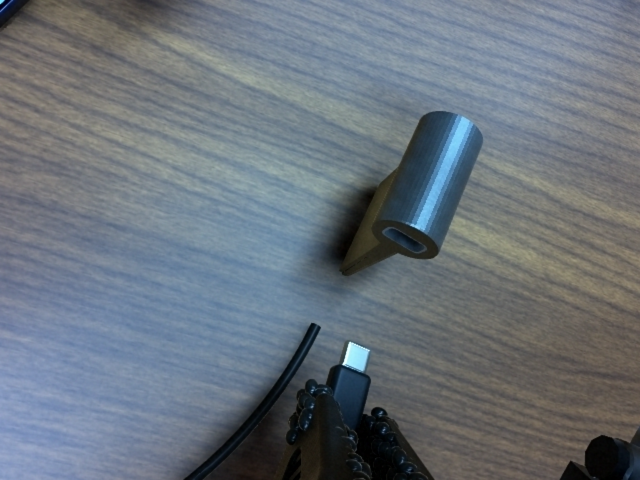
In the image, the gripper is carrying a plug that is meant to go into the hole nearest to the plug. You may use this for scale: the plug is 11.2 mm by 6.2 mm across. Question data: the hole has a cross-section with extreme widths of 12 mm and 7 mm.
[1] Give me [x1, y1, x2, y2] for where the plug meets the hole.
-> [220, 150, 510, 440]
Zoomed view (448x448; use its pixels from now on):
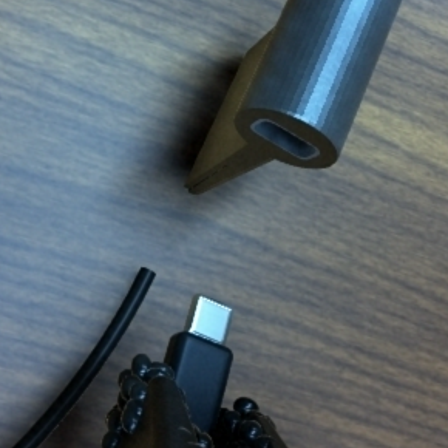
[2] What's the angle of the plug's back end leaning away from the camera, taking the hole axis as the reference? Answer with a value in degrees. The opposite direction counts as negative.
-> -2
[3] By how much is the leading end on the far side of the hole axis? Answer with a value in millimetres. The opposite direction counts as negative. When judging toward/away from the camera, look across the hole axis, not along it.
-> 1.8
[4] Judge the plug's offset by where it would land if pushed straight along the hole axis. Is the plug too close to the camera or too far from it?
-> Too far
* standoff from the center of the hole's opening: 33.7 mm
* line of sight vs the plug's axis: 73°
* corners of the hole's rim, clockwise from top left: (250, 128), (266, 118), (319, 150), (302, 159)
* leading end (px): (214, 300)
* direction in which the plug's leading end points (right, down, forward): [0.28, -0.86, 0.42]
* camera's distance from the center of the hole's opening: 18.5 cm
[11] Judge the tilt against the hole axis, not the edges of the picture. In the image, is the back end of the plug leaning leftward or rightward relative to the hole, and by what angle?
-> Rightward, 8°
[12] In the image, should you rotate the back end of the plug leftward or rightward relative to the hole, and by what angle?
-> Leftward, 8°
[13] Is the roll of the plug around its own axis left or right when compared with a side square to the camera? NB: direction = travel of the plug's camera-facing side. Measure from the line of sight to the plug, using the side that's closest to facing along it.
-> right
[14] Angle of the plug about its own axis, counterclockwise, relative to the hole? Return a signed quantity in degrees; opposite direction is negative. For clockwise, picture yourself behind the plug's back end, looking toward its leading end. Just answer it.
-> -2
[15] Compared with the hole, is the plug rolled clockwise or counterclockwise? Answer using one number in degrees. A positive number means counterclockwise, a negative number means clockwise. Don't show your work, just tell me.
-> -2
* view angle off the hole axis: 65°
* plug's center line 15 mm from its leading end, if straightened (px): (181, 377)
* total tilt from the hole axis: 8°
